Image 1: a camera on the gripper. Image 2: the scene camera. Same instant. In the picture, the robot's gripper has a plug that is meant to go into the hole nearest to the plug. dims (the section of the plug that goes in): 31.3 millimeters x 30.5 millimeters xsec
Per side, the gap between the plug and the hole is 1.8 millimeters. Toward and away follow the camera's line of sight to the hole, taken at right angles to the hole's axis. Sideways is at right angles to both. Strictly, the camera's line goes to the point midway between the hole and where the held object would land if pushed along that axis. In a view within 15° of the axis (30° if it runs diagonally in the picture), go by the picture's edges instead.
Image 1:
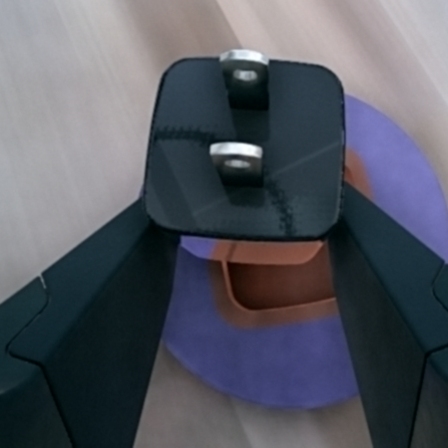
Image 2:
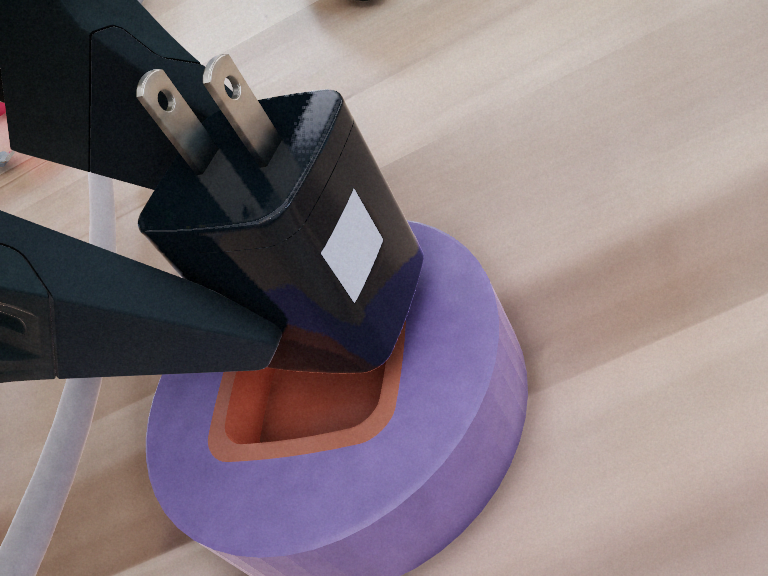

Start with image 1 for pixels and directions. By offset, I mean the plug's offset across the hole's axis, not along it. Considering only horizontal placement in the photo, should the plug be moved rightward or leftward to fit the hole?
It should be moved rightward.

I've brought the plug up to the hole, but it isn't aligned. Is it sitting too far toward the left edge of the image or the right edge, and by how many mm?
The left edge, 8.7 mm

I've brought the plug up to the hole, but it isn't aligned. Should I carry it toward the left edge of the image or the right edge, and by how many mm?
The right edge, 8.7 mm

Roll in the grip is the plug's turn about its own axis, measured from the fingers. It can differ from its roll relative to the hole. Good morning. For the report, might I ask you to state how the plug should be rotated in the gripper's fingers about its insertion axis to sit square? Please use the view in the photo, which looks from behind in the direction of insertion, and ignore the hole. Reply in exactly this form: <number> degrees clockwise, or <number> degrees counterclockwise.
6 degrees counterclockwise

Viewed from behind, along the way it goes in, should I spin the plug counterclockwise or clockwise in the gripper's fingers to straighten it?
counterclockwise

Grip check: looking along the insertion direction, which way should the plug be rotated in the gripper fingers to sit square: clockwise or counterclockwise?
Counterclockwise

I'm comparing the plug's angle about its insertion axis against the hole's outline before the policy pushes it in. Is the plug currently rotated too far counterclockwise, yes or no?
No.

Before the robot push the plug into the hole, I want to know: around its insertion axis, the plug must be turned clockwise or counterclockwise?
Counterclockwise

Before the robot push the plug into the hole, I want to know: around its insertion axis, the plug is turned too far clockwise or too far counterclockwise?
Too far clockwise

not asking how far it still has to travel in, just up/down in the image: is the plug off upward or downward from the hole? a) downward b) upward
b
